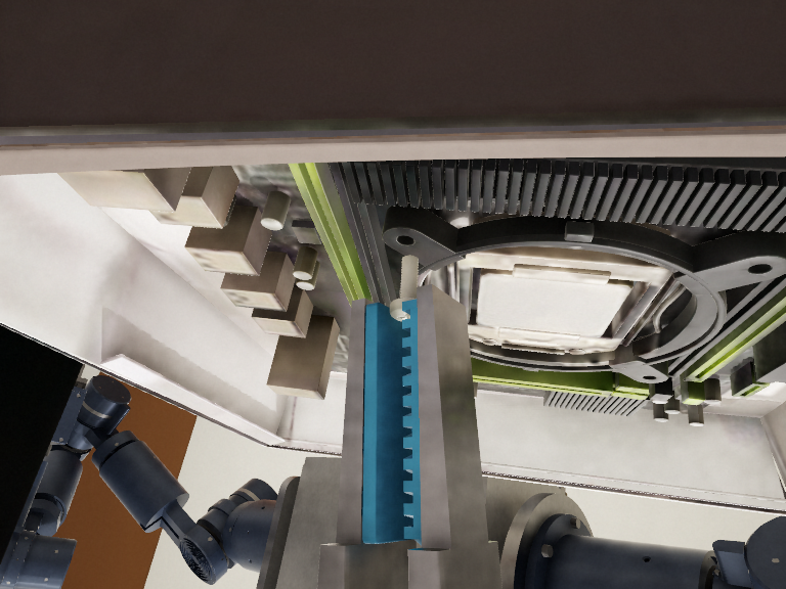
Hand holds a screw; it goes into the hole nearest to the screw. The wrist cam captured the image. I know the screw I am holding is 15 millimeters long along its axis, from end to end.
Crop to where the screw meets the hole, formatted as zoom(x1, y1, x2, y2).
zoom(350, 210, 500, 360)
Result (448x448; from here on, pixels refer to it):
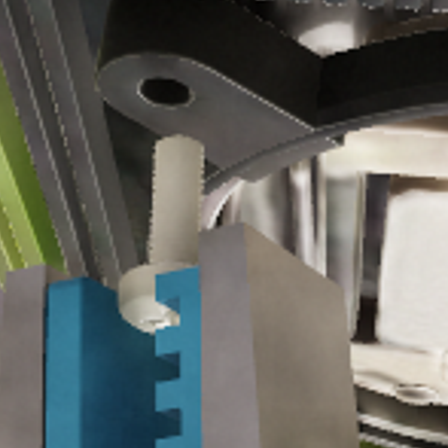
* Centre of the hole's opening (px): [164, 93]
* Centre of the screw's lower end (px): [179, 143]
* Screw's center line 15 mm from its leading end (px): [172, 319]
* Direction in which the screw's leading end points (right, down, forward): [0.05, -0.91, 0.42]
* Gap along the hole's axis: 5.5 mm
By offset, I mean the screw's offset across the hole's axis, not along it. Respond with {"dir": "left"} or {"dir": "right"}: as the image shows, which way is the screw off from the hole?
{"dir": "right"}
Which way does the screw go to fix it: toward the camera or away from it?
Away from the camera, 2.0 mm.
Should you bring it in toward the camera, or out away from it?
Out away from it
